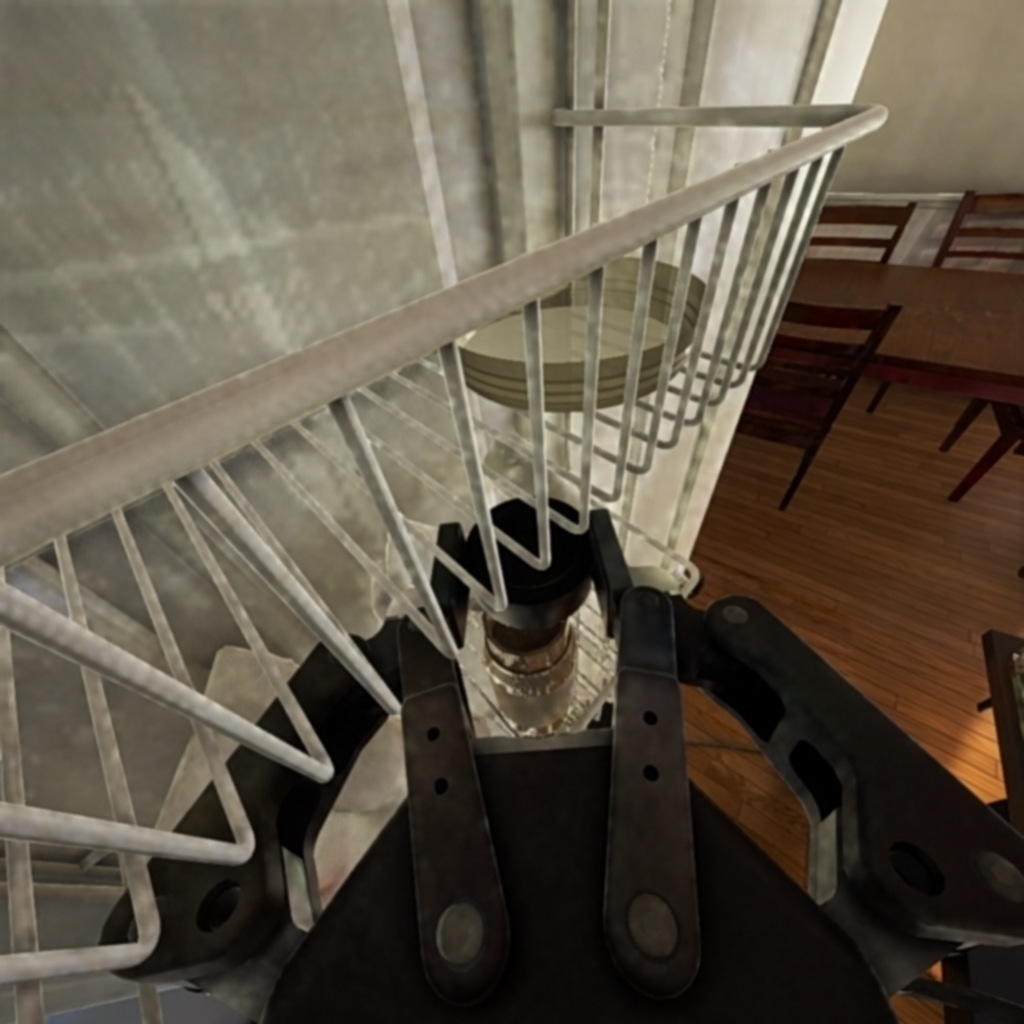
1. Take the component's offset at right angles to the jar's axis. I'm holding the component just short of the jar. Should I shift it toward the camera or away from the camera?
I should shift it away from the camera.
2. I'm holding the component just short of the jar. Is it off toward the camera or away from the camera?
It's off toward the camera.
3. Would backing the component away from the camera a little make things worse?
No
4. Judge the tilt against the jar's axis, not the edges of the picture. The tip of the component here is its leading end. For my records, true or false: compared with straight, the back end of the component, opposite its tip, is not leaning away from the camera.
True
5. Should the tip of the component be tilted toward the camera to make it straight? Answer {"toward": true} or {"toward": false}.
{"toward": true}
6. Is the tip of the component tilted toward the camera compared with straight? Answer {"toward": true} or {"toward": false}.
{"toward": false}
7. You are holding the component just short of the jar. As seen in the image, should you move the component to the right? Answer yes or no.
No
